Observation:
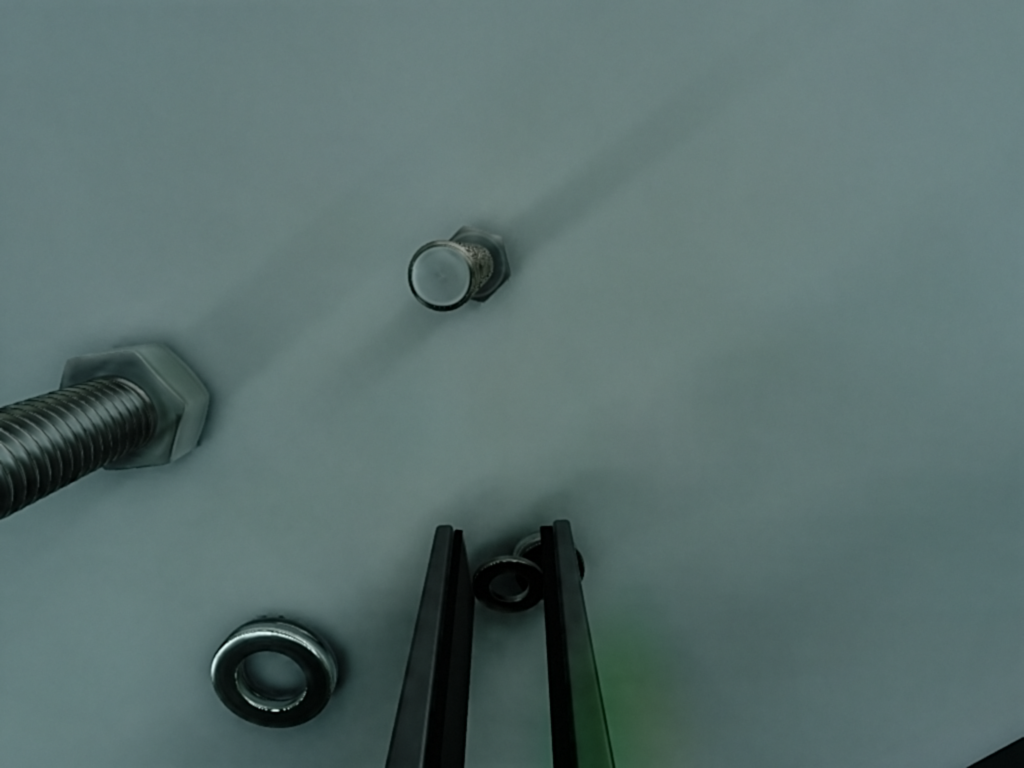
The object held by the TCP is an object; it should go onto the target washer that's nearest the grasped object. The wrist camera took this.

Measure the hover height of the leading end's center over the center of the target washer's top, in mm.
4.5
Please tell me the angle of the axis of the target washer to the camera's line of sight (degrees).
35
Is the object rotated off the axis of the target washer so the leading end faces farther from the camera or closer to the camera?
closer
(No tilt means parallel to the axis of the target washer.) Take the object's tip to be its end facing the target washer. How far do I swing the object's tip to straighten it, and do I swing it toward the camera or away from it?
11°, away from the camera
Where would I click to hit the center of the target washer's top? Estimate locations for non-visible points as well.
(549, 571)
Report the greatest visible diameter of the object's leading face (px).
73
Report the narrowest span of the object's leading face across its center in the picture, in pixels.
52
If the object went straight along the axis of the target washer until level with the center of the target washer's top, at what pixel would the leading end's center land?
(509, 571)
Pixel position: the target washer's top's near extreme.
(548, 539)
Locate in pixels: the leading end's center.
(509, 582)
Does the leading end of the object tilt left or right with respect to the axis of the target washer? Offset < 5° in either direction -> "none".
none
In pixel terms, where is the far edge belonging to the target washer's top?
(550, 601)
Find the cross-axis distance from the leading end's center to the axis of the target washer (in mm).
11.2
